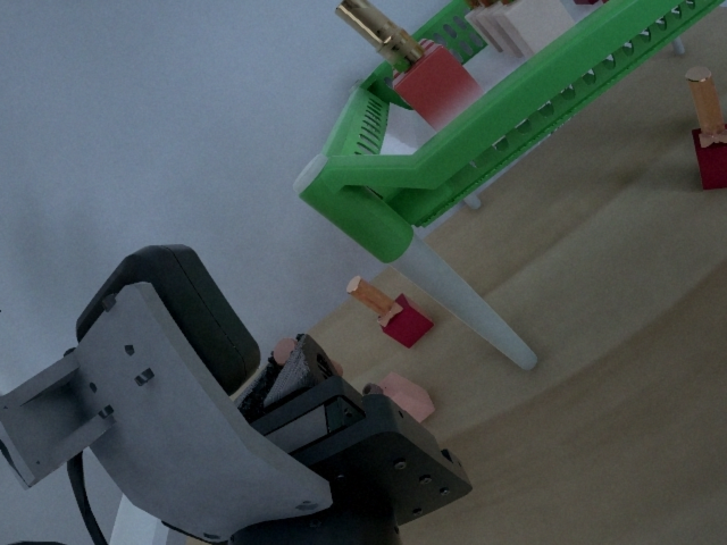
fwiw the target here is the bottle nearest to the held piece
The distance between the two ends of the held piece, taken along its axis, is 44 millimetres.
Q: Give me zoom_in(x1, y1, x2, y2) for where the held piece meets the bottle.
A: zoom_in(280, 310, 400, 430)
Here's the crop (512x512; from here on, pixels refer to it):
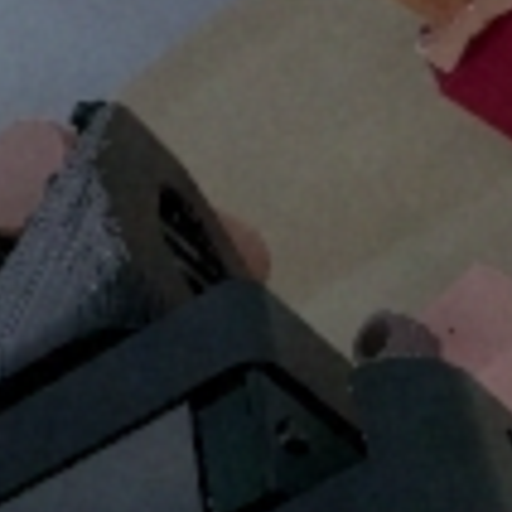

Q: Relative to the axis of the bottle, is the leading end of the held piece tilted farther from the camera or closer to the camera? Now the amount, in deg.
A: farther, 24°

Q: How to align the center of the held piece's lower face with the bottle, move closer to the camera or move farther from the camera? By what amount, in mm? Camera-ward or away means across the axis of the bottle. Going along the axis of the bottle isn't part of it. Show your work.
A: Leading end at [217, 274], bottle at [374, 339]
Gap along the axis ≈ 30.5 mm
Pushed straight on, it lands at [373, 353]
Its miss has a component of 5.4 px closer to the camera
Scale that way ≈ 3.82 px/mm
Offset = 5.4 / 3.82 = 1.4 mm
So: farther, 1.4 mm

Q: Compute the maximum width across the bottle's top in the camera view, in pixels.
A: 66 px

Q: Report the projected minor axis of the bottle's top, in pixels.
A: 39 px

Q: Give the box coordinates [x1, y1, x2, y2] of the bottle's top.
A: [351, 309, 398, 369]

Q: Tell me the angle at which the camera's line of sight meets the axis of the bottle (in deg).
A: 54°

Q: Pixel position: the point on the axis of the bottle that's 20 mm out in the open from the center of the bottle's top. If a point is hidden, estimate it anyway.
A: [275, 289]

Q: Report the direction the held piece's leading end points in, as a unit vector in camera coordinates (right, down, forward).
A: [0.46, 0.50, 0.73]
